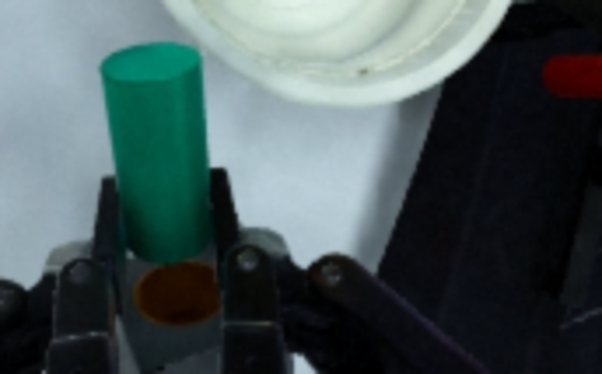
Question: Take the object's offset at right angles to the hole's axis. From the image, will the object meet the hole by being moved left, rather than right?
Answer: No

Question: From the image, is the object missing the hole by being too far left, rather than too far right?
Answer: Yes

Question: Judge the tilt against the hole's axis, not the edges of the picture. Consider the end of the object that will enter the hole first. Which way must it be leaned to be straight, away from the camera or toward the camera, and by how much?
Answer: Toward the camera, 7°
